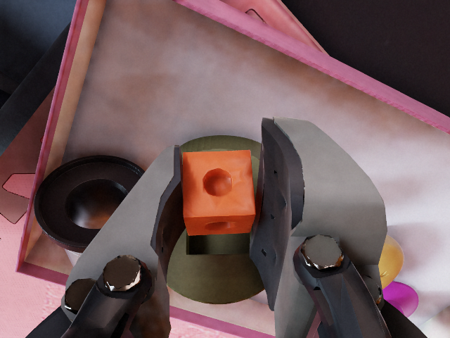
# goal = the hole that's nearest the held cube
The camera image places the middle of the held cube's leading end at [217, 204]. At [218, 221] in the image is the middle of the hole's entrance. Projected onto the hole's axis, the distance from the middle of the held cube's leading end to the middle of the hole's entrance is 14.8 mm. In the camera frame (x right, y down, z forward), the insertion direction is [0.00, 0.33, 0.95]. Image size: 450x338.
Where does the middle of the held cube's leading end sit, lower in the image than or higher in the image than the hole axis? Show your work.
Leading end at [217, 204], hole at [218, 221]
Gap along the axis ≈ 14.8 mm
Pushed straight in, it lands at [218, 214]
Its miss has a component of 6.5 px up in the image
Scale that way ≈ 2.73 px/mm
Offset = 6.5 / 2.73 = 2.4 mm
So: higher
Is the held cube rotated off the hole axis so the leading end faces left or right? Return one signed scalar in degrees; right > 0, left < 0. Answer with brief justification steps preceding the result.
Leading end at [217, 204]
10 mm back along its center line: [218, 194]
If it were straight, that would be at [217, 196]
The difference has a component of 0.8 px right
At about 3.3 px/mm, that's 0.8 / 3.3 = 0.2 mm
Its rear end leans asin(0.2 / 10) = 1° that way, so its leading end points left
So: -1
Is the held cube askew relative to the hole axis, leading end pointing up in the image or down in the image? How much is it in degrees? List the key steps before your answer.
Leading end at [217, 204]
10 mm back along its center line: [218, 194]
If it were straight, that would be at [217, 196]
The difference has a component of 2.7 px up in the image
At about 3.2 px/mm, that's 2.7 / 3.2 = 0.8 mm
Its rear end leans asin(0.8 / 10) = 5° that way, so its leading end points down in the image
So: down, 5°
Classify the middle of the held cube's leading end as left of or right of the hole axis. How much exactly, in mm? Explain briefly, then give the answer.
Leading end at [217, 204], hole at [218, 221]
Gap along the axis ≈ 14.8 mm
Pushed straight in, it lands at [218, 214]
Its miss has a component of 0.0 px left
Scale that way ≈ 2.77 px/mm
Offset = 0.0 / 2.77 = 0.0 mm
So: 0.0 mm
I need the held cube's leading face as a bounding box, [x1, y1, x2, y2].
[187, 175, 250, 235]
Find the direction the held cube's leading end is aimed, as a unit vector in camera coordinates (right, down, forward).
[-0.02, 0.40, 0.92]
